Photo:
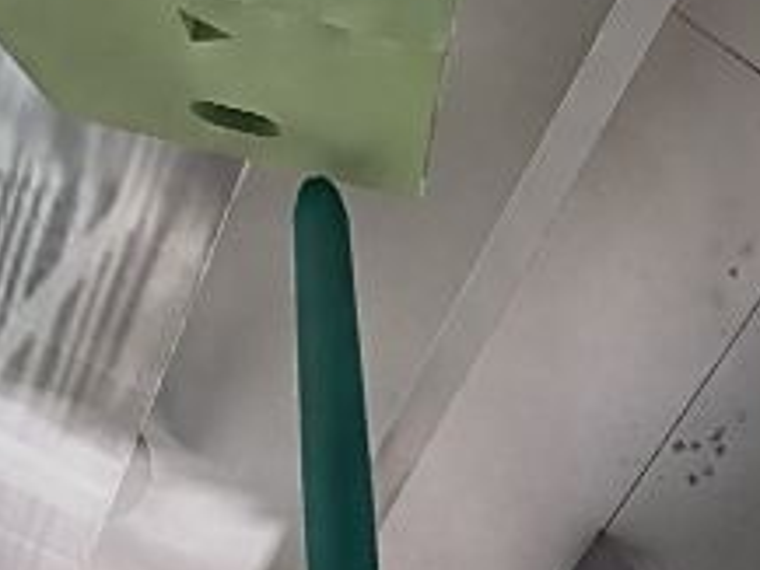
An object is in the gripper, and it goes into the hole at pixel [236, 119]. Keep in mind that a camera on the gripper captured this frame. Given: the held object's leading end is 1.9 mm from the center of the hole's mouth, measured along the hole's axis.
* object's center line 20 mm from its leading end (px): [332, 407]
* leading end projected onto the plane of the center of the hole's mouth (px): [321, 157]
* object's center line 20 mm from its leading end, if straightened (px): [281, 402]
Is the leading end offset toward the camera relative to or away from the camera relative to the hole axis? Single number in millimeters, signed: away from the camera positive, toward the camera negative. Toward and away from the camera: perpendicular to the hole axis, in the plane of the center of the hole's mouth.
+2.8
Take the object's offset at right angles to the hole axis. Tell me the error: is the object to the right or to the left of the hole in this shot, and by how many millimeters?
To the right, 7.7 millimeters
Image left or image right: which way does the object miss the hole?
Image right
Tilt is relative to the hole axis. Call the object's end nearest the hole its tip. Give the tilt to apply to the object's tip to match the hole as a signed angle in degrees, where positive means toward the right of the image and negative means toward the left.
+14°
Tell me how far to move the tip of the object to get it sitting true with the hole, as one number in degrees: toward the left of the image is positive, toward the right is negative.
-14°
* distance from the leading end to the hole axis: 8.2 mm
